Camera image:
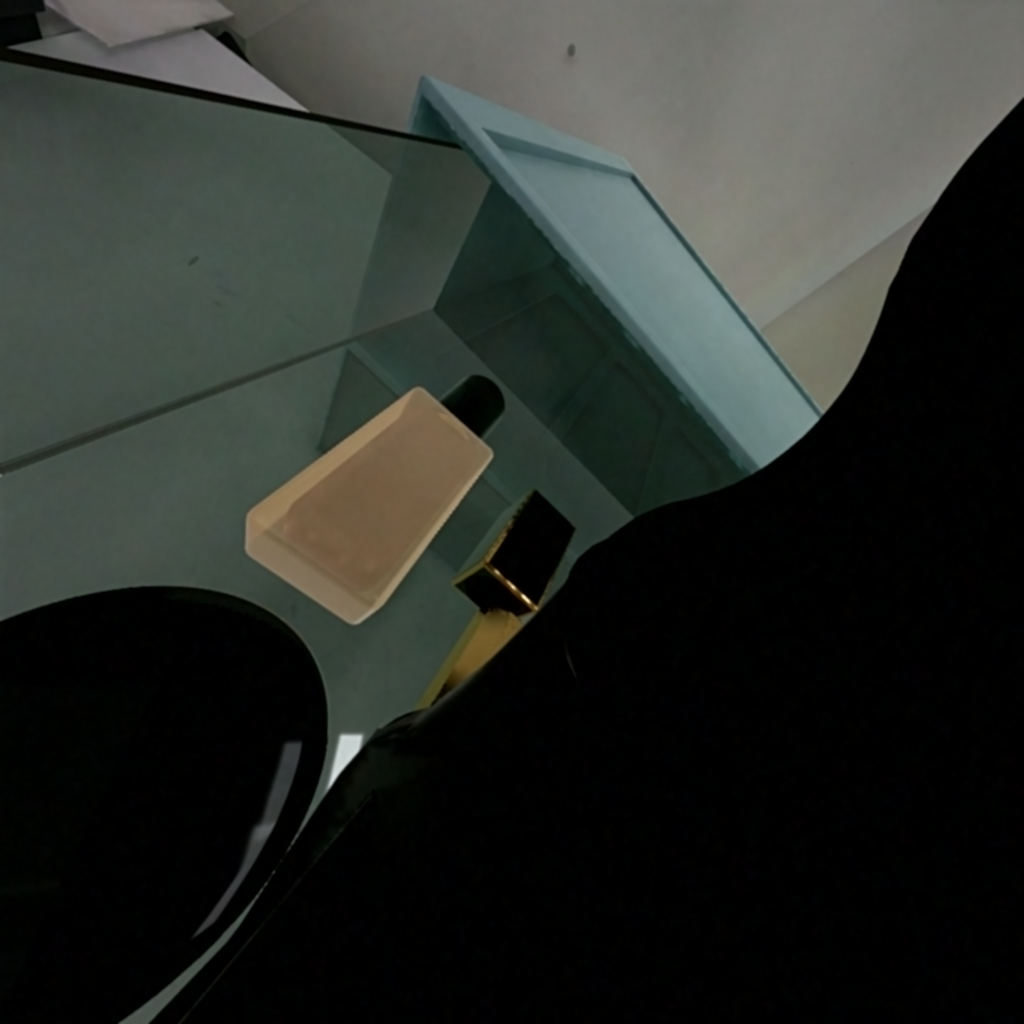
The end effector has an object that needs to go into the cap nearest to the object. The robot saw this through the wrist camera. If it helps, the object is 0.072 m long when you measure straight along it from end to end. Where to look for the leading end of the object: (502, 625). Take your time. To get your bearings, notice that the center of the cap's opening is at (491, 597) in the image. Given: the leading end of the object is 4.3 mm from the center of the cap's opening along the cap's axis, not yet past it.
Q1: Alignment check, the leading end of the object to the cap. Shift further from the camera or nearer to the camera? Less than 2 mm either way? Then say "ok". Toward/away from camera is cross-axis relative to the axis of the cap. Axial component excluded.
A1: Nearer

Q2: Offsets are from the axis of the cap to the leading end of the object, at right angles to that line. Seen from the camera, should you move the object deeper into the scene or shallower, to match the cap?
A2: Shallower

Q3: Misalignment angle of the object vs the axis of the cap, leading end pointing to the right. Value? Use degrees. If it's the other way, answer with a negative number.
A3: 0.9

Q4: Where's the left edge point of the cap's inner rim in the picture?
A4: (465, 581)

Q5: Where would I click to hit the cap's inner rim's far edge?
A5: (484, 610)

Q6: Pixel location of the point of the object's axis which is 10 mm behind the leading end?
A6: (486, 653)

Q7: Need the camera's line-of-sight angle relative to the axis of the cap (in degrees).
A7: 60.4

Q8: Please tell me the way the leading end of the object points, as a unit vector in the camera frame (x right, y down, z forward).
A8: [0.43, -0.57, 0.70]

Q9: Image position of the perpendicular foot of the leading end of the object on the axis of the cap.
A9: (484, 608)

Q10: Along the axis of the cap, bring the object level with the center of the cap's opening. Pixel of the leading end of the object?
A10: (508, 613)
